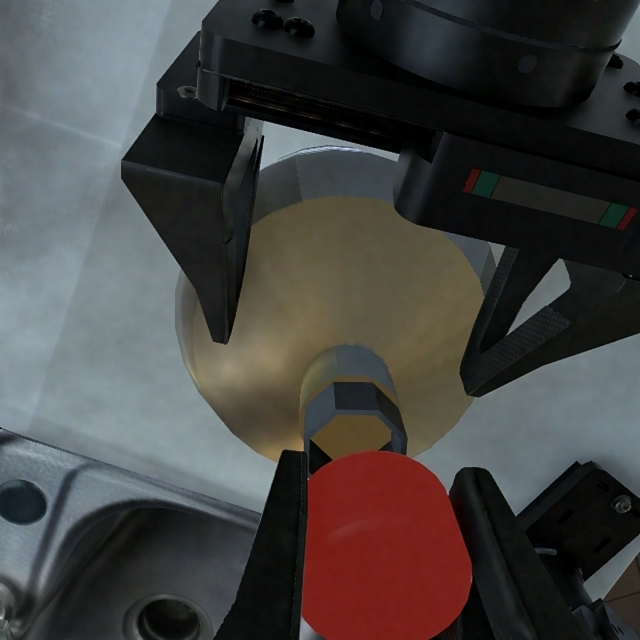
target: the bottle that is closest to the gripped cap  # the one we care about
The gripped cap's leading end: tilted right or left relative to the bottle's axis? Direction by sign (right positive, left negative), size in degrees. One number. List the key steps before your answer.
Leading end at (370, 511)
20 mm back along its center line: (382, 591)
If it were straight, that would be at (381, 584)
The difference has a component of 0.1 px right
At about 5.83 px/mm, that's 0.1 / 5.83 = 0.0 mm
Its back end leans asin(0.0 / 20) = 0° that way
So: 0
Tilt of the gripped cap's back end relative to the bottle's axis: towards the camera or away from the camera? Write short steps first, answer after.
If it were straight, the gripped cap would be seen about 37° from end-on
It's seen about 41° from end-on
Its back end leans 41 - 37 = 4° away from the camera, so its leading end points towards the camera
So: away
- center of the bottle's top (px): (355, 456)
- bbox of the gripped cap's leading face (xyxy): [294, 447, 447, 570]
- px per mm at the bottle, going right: 4.2
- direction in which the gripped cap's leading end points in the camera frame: [-0.02, -0.37, 0.93]
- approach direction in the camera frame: [-0.01, -0.31, 0.95]
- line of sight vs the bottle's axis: 32°
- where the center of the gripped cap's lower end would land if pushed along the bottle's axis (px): (362, 456)
